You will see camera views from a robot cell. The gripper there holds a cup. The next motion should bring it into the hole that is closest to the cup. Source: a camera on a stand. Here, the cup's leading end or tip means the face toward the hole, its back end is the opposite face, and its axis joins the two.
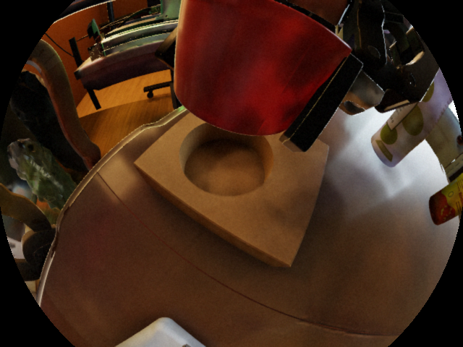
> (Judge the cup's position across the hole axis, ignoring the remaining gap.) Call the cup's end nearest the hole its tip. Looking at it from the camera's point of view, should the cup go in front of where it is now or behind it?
front

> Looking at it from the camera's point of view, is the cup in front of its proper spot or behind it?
behind

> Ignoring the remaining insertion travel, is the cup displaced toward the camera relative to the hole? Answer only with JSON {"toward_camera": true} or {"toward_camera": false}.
{"toward_camera": false}

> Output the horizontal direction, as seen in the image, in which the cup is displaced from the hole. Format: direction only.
right

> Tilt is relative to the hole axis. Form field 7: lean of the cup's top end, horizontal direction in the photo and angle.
Right, 10°

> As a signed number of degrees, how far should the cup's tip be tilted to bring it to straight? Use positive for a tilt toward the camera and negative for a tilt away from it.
+2°

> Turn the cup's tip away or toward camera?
toward

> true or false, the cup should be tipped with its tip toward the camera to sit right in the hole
true
